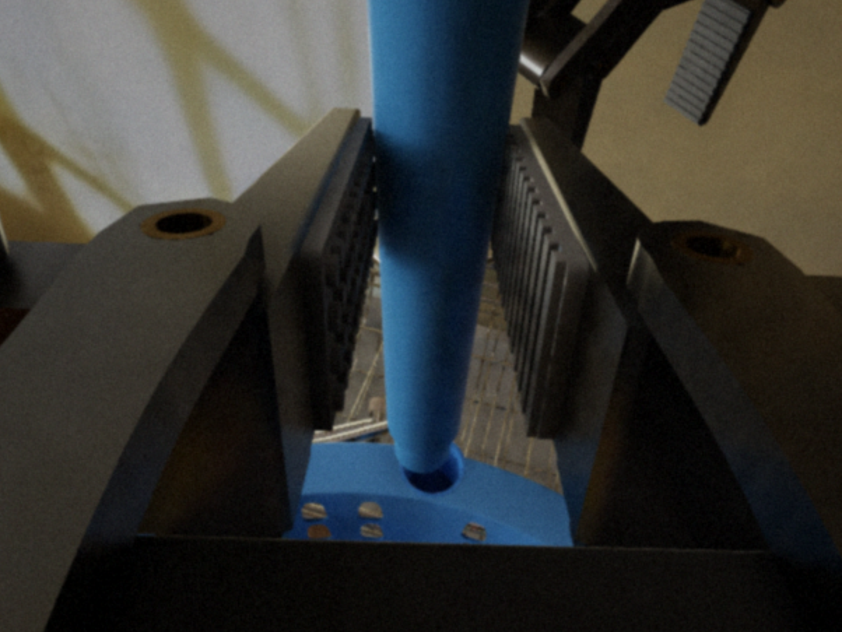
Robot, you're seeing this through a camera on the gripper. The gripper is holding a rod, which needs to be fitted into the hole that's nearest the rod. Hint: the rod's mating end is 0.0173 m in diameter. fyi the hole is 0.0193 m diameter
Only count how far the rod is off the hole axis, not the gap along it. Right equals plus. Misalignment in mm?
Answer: -3.9 mm
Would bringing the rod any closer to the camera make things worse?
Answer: Yes
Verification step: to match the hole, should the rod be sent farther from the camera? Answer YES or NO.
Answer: YES
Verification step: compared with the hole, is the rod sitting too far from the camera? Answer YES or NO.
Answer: NO
